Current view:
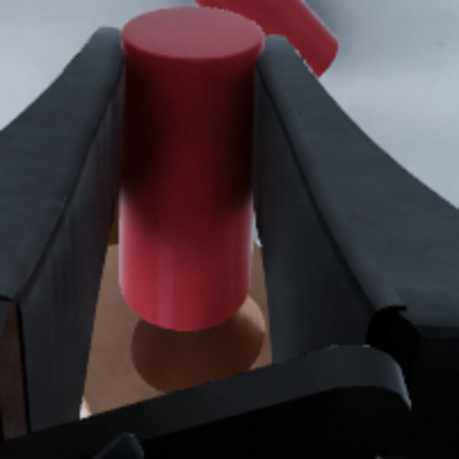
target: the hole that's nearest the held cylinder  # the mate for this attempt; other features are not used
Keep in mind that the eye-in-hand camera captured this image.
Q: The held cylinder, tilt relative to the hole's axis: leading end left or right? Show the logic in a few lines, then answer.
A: Leading end at [185, 279]
30 mm back along its center line: [189, 132]
If it were straight, that would be at [157, 134]
The difference has a component of 31.7 px right
At about 5.78 px/mm, that's 31.7 / 5.78 = 5.5 mm
Its tail end leans asin(5.5 / 30) = 11° that way, so its leading end points left
So: Left
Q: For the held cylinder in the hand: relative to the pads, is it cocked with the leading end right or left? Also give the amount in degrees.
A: 1° right
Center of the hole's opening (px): [197, 334]
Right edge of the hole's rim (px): [263, 316]
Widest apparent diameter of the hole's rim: 138 px
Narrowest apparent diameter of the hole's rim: 109 px
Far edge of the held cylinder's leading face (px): [177, 235]
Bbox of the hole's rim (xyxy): [130, 282, 265, 396]
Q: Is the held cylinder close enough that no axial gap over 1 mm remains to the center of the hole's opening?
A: No
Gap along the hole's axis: 14.1 mm
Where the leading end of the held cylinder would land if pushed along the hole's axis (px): [197, 341]
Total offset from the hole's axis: 1.8 mm
